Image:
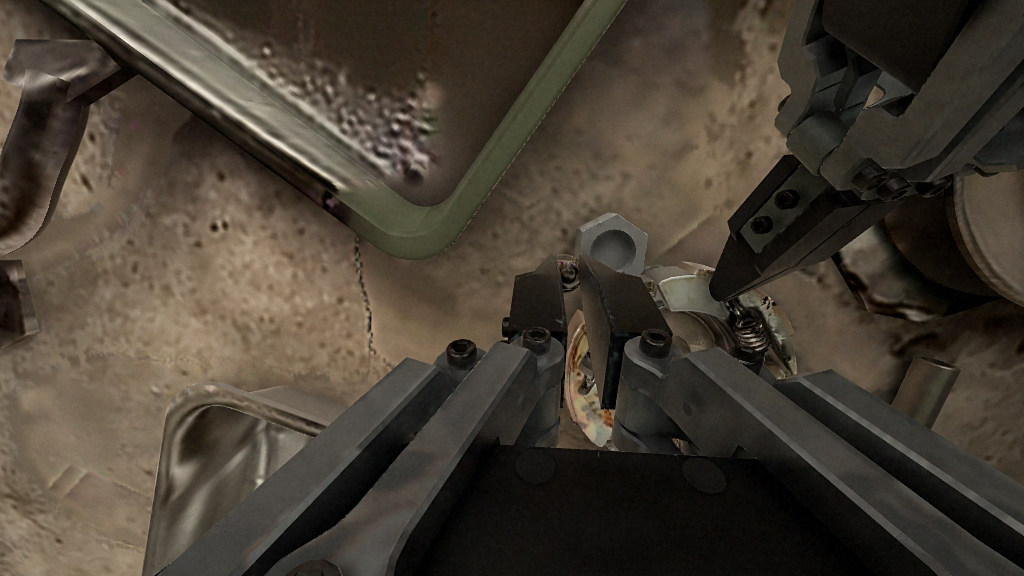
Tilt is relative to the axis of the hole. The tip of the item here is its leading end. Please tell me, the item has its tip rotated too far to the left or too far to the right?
Too far to the left.

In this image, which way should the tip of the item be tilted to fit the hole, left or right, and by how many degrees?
Right, 4 degrees

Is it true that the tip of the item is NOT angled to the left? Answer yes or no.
no

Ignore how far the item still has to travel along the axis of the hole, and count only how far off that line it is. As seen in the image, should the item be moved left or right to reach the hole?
Right

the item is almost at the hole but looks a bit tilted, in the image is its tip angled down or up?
its tip is angled down.

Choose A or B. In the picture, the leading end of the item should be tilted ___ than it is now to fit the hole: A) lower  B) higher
B

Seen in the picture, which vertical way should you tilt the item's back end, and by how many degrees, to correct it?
Down, 7°

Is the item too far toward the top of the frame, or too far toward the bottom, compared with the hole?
Too far toward the bottom

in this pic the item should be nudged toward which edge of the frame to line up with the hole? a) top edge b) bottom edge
a

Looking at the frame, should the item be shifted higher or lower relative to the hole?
Higher
